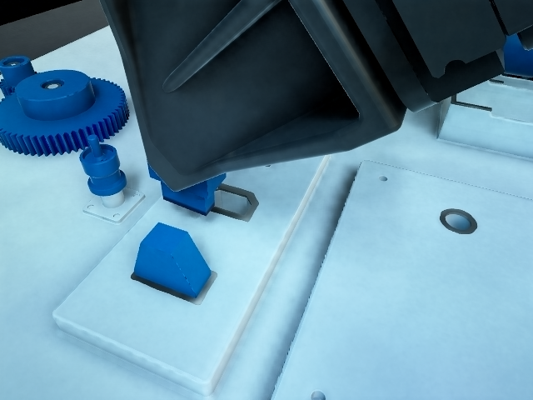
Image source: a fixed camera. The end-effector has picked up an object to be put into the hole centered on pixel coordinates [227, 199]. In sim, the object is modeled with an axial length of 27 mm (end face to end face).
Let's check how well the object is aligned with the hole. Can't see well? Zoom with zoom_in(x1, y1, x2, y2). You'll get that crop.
zoom_in(100, 130, 280, 310)
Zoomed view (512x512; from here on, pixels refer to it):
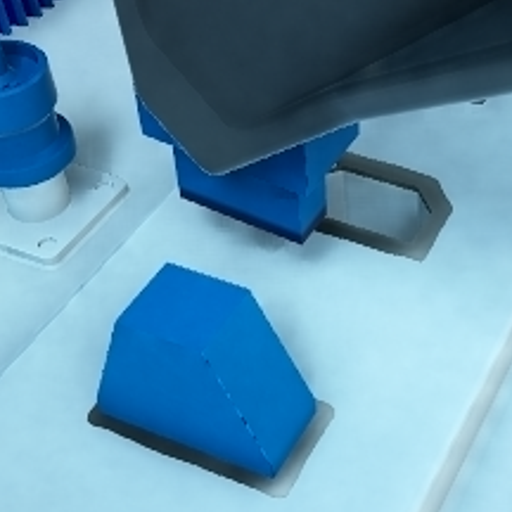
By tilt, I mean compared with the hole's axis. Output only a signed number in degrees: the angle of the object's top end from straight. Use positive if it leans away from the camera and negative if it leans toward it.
-3
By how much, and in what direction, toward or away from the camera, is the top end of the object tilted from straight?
3° toward the camera
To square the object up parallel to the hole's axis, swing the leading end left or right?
right
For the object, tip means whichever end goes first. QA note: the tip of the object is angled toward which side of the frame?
Left
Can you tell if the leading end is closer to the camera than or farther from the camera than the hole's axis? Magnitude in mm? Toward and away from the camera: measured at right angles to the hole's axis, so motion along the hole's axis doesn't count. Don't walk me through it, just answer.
7.7 mm closer
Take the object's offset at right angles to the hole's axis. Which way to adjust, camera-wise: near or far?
Far.
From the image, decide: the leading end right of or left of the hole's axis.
left
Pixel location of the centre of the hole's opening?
(362, 199)
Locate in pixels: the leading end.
(257, 200)
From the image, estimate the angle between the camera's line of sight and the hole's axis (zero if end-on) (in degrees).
48
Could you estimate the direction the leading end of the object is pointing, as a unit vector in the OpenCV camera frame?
[-0.08, 0.71, 0.70]
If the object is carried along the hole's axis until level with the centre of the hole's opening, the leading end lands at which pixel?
(265, 251)
